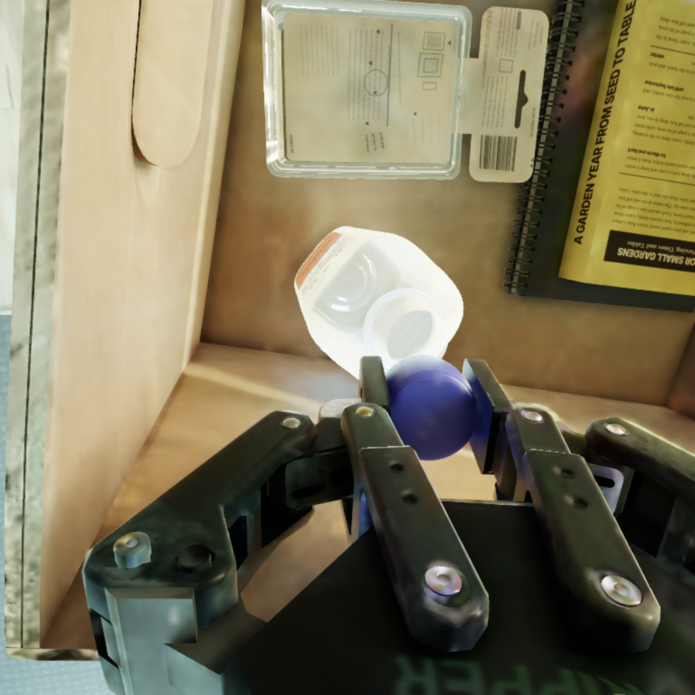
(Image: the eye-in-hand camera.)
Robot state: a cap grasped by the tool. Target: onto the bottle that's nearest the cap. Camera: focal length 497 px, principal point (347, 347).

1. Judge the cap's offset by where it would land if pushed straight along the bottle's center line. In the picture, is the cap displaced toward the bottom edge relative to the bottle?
Yes
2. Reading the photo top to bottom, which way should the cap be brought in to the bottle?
Toward the top
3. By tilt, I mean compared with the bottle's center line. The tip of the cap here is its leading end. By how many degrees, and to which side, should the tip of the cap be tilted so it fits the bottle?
9° to the left
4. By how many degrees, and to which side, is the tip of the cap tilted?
9° to the right
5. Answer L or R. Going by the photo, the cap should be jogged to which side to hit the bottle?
R
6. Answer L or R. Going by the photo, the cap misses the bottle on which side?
L
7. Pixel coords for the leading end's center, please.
(420, 395)
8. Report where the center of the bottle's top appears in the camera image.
(417, 341)
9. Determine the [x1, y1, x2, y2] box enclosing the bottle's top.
[386, 310, 448, 371]
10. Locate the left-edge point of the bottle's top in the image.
(386, 342)
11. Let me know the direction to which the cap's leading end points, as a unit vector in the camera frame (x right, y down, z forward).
[0.00, -0.22, 0.98]
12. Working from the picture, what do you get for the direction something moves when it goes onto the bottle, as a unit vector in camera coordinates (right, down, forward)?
[-0.15, -0.26, 0.95]
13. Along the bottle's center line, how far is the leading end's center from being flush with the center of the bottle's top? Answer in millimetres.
14.8 mm
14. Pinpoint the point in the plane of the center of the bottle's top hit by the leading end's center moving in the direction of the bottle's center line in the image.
(408, 381)
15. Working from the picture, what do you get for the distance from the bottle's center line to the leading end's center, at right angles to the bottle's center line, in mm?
15.3 mm
